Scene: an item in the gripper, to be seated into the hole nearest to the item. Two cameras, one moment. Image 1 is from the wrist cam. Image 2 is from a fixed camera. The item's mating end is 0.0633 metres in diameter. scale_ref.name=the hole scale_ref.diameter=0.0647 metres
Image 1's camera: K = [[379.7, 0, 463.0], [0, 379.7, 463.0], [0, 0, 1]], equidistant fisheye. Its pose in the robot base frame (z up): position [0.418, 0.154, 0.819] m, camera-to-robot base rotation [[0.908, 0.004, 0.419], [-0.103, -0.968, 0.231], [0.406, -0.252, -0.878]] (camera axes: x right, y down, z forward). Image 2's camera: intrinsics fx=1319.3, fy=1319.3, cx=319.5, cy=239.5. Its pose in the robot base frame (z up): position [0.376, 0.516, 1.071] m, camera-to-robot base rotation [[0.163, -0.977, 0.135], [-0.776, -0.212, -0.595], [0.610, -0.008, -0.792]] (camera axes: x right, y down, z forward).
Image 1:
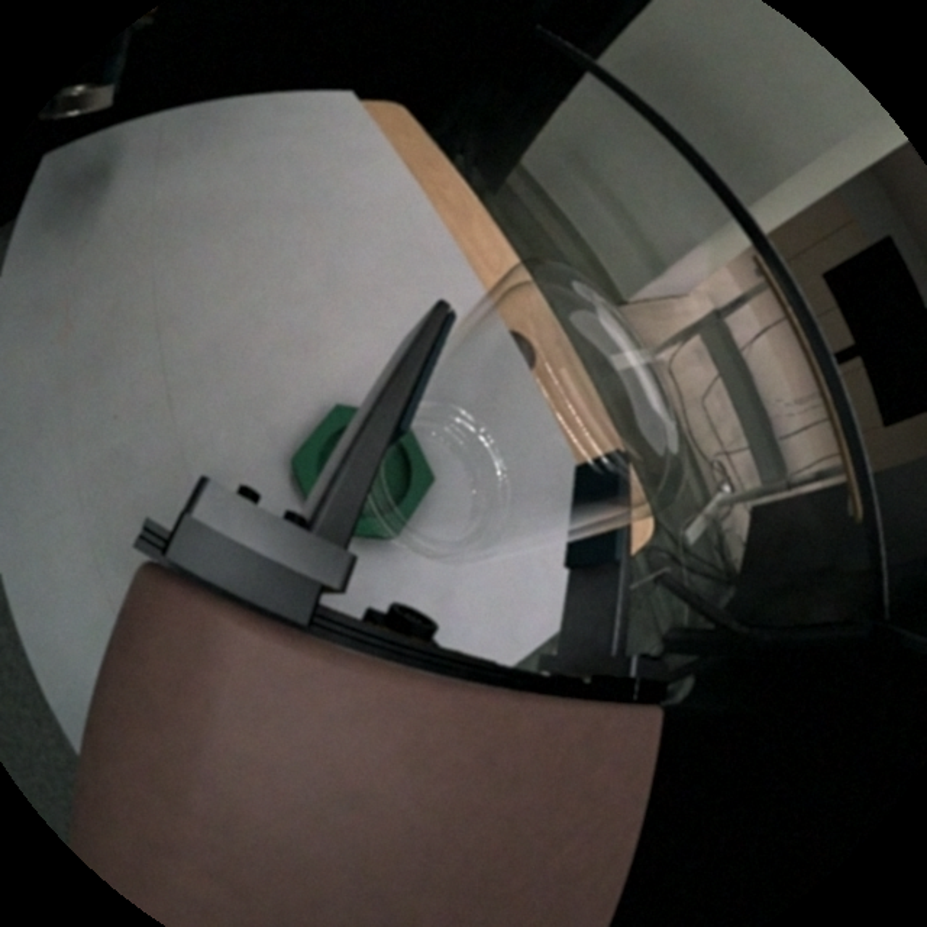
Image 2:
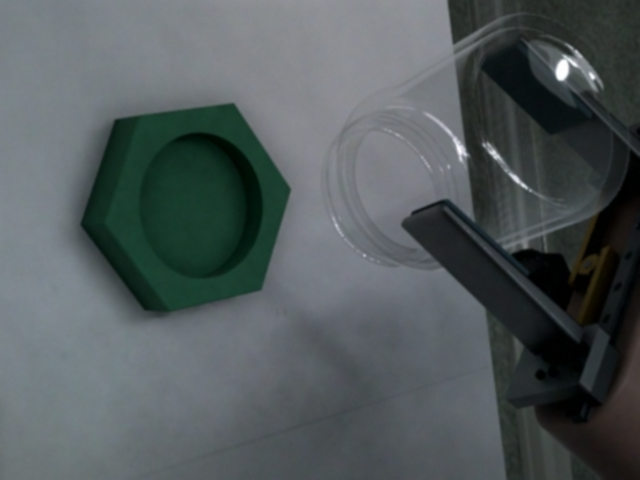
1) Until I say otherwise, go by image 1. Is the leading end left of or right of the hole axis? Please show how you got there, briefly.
Leading end at (421, 488), hole at (365, 469)
Gap along the axis ≈ 85.8 mm
Pushed straight in, it lands at (381, 514)
Its miss has a component of 18.2 px right
Scale that way ≈ 1.5 px/mm
Offset = 18.2 / 1.5 = 12.1 mm
Answer: Right

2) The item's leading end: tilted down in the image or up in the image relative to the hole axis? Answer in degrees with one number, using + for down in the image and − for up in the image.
8

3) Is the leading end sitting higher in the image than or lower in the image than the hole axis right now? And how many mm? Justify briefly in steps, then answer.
Leading end at (421, 488), hole at (365, 469)
Gap along the axis ≈ 85.8 mm
Pushed straight in, it lands at (381, 514)
Its miss has a component of 43.2 px down in the image
Scale that way ≈ 1.51 px/mm
Offset = 43.2 / 1.51 = 28.6 mm
Answer: 28.6 mm lower

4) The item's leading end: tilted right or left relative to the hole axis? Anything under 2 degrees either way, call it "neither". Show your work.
Leading end at (421, 488)
50 mm back along its center line: (495, 444)
If it were straight, that would be at (469, 458)
The difference has a component of 29.0 px right
At about 2.75 px/mm, that's 29.0 / 2.75 = 10.5 mm
Its back end leans asin(10.5 / 50) = 12° that way, so its leading end points left
Answer: Left

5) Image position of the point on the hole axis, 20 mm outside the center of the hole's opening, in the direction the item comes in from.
(370, 461)

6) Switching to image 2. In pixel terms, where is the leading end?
(382, 195)

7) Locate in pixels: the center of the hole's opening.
(202, 205)

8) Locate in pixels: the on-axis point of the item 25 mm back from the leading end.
(419, 177)

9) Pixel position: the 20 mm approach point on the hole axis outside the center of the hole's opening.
(228, 204)

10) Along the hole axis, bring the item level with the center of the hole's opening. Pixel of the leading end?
(260, 201)
